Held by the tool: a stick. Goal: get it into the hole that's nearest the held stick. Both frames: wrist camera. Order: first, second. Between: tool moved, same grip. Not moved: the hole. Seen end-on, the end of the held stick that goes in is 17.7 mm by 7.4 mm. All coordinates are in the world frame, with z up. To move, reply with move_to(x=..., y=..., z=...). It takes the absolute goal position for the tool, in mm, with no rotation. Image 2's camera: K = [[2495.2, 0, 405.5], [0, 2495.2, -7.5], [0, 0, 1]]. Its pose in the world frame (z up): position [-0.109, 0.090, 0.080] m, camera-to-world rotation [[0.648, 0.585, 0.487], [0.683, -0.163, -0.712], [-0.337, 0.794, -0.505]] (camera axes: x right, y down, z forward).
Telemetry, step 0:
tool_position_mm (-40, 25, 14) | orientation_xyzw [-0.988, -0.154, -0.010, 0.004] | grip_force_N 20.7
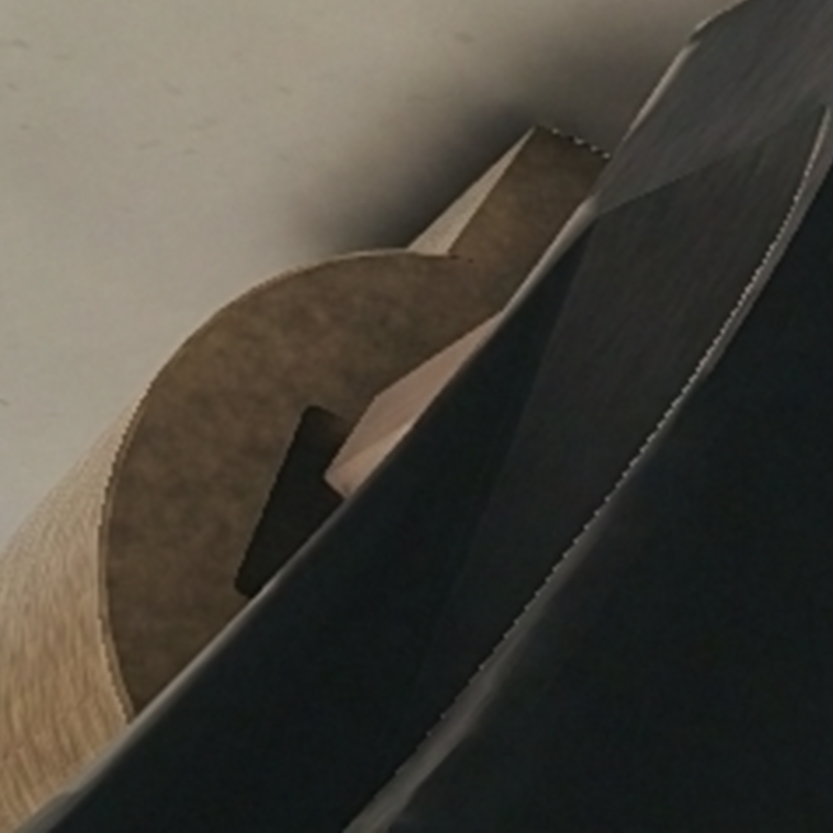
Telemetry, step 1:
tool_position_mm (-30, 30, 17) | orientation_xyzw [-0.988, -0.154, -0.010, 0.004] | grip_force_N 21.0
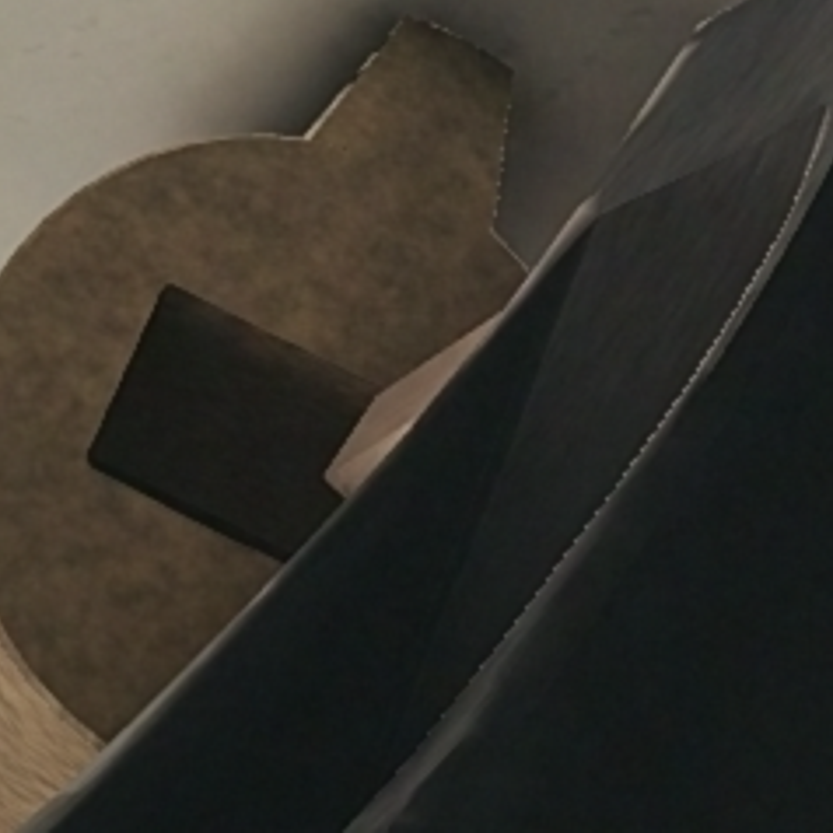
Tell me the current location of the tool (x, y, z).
(-30, 30, 17)
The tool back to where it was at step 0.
move_to(x=-40, y=25, z=14)
